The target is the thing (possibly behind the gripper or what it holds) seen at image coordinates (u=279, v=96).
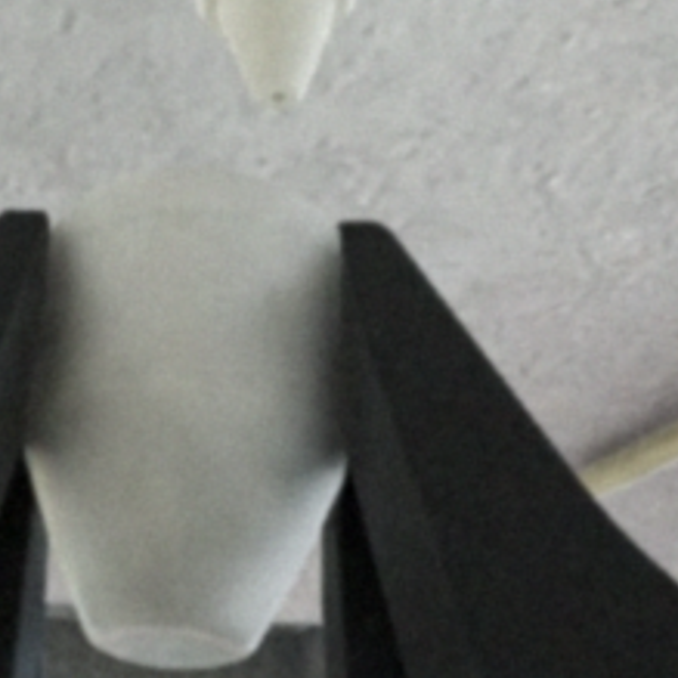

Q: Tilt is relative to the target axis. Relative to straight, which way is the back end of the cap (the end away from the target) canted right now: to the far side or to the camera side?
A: Camera side
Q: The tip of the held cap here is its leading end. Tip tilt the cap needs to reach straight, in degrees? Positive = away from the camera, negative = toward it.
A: -3.3°
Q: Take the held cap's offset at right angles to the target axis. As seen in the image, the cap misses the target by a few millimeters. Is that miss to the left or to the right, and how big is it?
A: To the left, 6 mm
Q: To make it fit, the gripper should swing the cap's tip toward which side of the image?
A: Left
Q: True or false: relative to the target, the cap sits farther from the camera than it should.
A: False
